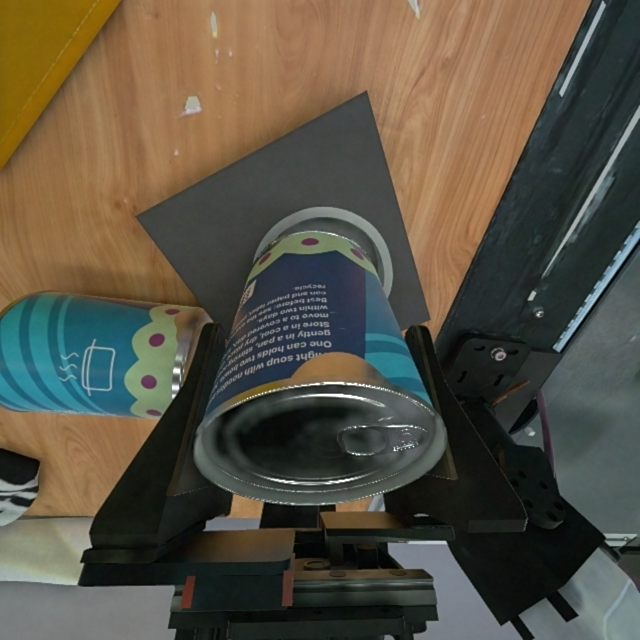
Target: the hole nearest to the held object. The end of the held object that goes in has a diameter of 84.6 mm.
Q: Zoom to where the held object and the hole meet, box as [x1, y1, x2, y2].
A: [100, 160, 480, 540]
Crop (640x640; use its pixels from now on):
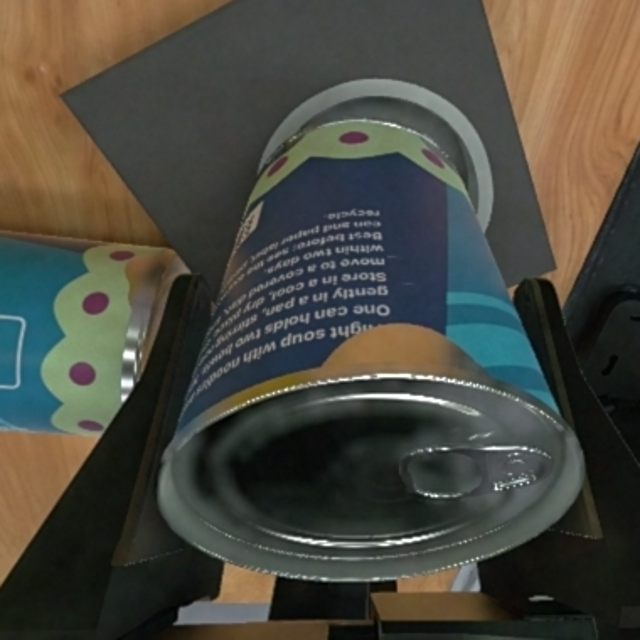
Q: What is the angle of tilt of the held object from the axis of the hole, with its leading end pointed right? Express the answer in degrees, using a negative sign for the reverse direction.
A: 2
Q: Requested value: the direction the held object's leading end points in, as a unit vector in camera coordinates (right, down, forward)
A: [-0.05, -0.63, 0.78]
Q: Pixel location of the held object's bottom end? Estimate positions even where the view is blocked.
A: (359, 218)
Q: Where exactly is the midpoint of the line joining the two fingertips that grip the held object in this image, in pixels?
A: (365, 302)
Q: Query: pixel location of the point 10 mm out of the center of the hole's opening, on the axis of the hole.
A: (377, 215)
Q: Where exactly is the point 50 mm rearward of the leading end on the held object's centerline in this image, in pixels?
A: (364, 305)
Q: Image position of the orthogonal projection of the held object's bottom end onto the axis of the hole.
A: (377, 214)
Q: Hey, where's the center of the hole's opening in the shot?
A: (375, 206)
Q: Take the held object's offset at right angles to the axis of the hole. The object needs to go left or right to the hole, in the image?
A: Right
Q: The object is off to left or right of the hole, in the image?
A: Left
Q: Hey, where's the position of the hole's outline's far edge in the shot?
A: (387, 294)
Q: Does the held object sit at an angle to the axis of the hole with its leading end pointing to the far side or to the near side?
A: Near side
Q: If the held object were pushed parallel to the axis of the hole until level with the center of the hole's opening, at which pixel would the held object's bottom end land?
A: (358, 210)
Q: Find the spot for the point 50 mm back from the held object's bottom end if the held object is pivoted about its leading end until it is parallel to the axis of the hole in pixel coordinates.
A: (365, 281)
